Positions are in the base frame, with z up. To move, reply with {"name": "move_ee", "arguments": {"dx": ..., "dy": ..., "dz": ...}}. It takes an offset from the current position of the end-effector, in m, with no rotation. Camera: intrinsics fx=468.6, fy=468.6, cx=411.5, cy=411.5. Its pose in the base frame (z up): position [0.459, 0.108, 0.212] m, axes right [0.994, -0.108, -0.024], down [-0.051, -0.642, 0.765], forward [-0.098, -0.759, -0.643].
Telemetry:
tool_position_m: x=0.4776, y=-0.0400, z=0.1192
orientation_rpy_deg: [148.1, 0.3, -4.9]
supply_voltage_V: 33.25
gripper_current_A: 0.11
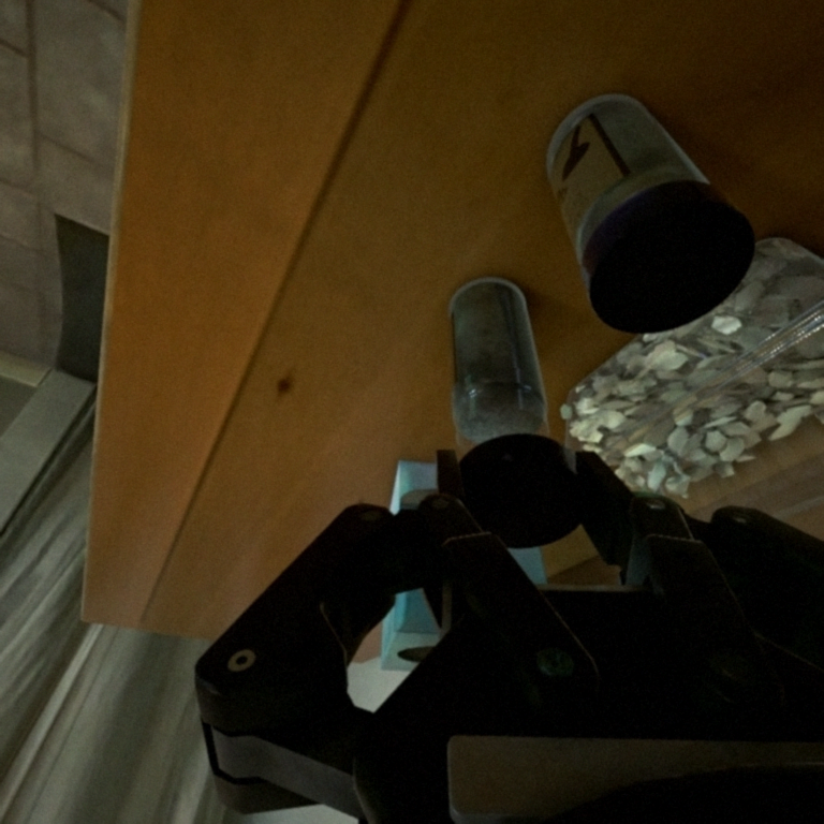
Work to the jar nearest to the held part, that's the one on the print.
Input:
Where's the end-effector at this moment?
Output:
x=0.4776, y=-0.0400, z=0.1192
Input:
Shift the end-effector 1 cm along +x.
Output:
{"name": "move_ee", "arguments": {"dx": 0.0100, "dy": 0.0000, "dz": 0.0000}}
